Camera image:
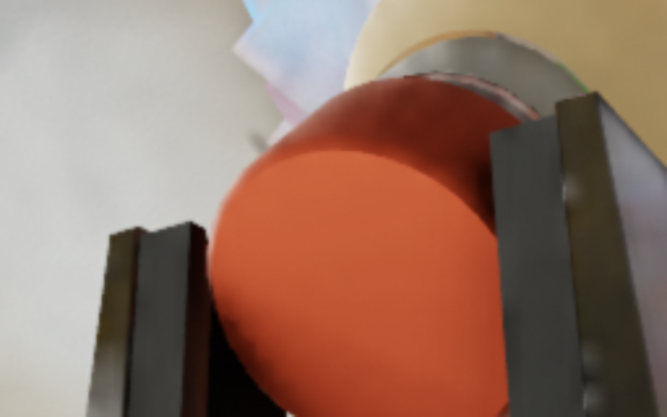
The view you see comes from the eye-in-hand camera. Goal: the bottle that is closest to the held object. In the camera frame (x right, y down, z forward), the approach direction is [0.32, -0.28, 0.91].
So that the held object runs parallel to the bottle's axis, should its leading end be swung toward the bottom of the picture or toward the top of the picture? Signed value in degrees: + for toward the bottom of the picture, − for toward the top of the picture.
6

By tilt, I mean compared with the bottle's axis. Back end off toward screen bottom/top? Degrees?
Toward screen bottom, 6°

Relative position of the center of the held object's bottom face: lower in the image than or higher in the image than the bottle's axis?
Lower

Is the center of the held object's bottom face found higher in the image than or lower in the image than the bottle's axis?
Lower

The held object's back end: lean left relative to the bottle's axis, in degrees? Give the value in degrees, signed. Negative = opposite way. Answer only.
3

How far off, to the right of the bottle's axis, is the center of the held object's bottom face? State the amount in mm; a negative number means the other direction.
-1.2

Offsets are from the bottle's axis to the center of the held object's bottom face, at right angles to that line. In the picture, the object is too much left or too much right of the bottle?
Too much left
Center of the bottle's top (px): (446, 202)
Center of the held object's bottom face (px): (423, 231)
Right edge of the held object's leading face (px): (584, 254)
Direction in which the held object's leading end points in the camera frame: [0.36, -0.37, 0.86]
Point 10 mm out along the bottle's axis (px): (424, 228)
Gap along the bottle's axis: 6.4 mm
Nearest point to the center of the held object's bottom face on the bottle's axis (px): (432, 218)
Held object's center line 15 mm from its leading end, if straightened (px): (385, 276)
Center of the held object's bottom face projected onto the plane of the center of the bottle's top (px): (437, 215)
